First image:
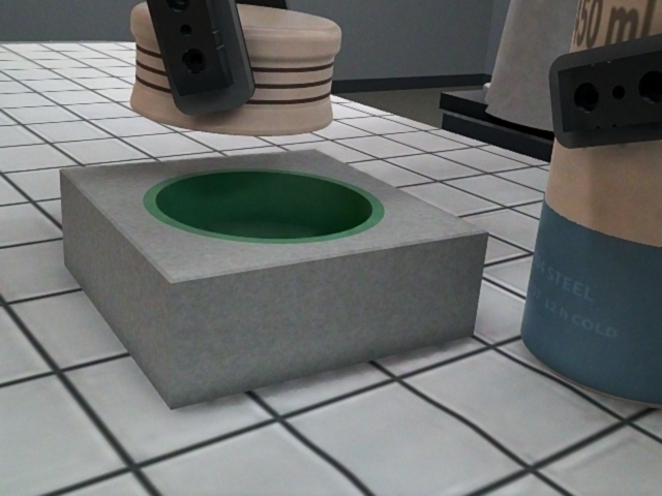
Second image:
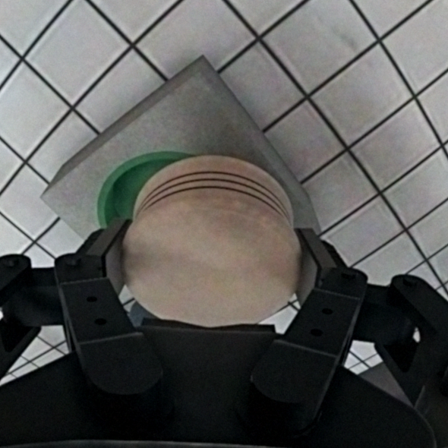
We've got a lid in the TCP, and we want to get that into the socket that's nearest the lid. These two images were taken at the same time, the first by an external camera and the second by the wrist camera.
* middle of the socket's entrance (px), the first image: (265, 201)
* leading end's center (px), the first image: (233, 110)
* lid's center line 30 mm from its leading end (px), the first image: (238, 15)
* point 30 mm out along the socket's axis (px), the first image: (269, 104)
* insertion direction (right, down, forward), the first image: [-0.07, 0.93, 0.36]
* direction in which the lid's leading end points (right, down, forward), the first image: [-0.10, 0.92, 0.37]
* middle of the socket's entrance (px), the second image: (172, 220)
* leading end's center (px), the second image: (213, 225)
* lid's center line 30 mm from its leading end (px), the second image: (210, 278)
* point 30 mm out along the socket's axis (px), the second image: (164, 262)
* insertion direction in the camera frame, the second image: [0.00, -0.46, 0.89]
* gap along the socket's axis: 23.0 mm
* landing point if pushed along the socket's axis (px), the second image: (213, 194)
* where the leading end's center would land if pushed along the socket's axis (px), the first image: (231, 179)
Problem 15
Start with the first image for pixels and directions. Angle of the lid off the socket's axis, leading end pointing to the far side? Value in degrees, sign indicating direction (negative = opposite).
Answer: 1
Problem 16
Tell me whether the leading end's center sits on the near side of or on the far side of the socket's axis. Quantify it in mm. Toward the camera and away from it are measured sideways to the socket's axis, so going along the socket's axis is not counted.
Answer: far side, 22.3 mm
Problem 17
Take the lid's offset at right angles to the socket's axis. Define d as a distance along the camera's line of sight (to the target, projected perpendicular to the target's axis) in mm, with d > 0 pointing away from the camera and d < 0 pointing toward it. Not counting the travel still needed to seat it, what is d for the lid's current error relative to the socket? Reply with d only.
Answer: 22.3
